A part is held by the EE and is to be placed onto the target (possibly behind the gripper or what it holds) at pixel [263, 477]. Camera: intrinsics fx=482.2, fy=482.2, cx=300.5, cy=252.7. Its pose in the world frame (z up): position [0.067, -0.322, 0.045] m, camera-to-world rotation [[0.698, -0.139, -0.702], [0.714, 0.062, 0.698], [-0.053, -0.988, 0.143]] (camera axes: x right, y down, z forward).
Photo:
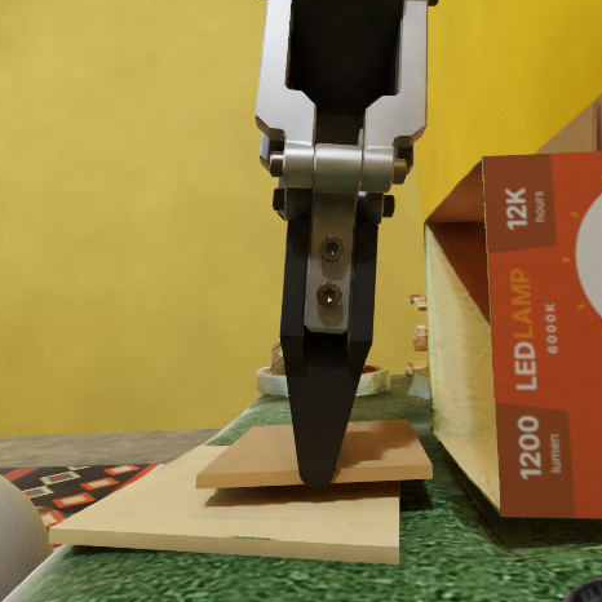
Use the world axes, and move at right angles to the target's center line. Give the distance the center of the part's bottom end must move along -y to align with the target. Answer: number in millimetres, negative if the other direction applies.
13.5

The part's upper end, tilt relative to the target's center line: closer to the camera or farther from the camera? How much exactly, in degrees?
0°

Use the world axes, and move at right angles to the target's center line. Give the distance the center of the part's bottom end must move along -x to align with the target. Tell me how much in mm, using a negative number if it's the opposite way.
9.3

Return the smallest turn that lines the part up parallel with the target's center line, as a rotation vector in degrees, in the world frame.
[0, -1, 0]

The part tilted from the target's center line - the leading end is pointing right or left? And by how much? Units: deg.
Left, 1°

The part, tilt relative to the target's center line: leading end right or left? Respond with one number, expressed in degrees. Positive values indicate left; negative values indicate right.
1

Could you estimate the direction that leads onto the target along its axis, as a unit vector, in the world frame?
[0.00, 0.00, -1.00]

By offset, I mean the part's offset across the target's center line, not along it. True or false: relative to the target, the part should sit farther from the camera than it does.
False

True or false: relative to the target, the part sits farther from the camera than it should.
True

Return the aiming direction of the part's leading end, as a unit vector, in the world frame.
[-0.01, -0.01, -1.00]

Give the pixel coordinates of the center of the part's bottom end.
[321, 454]

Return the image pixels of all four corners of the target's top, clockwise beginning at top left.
[48, 530], [194, 443], [402, 443], [399, 544]

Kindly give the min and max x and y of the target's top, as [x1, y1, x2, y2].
[48, 443, 402, 544]

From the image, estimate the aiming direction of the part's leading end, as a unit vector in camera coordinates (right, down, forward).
[0.04, 0.99, -0.14]

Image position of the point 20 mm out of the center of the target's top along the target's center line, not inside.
[260, 401]

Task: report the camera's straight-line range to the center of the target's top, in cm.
14.5 cm

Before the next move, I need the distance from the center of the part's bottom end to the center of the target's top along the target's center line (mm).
4.5 mm

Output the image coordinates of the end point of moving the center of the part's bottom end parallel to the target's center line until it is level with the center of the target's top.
[322, 470]
